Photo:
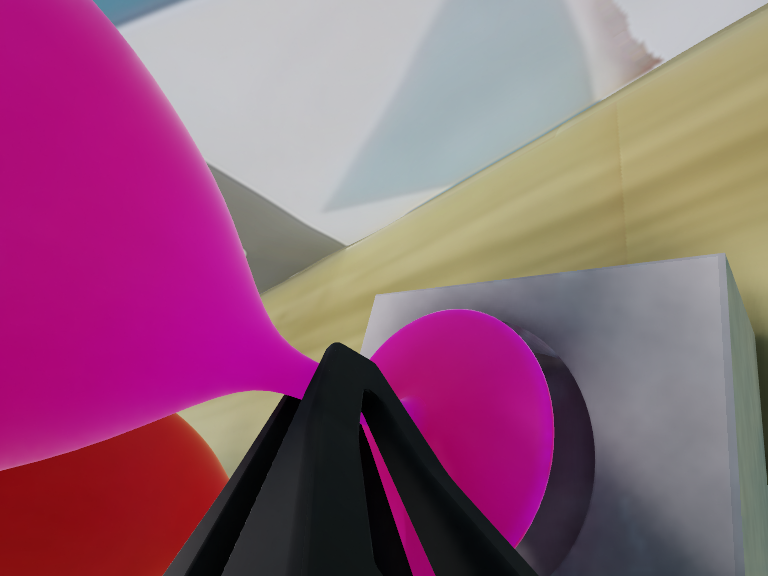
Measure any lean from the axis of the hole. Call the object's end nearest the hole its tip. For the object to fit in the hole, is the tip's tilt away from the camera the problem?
No
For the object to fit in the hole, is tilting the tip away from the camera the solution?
Yes
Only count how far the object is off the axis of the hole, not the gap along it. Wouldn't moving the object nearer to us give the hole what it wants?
Yes
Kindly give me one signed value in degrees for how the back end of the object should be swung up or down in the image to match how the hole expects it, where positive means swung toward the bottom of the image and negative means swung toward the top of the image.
+3°
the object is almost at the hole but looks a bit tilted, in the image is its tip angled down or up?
its tip is angled down.
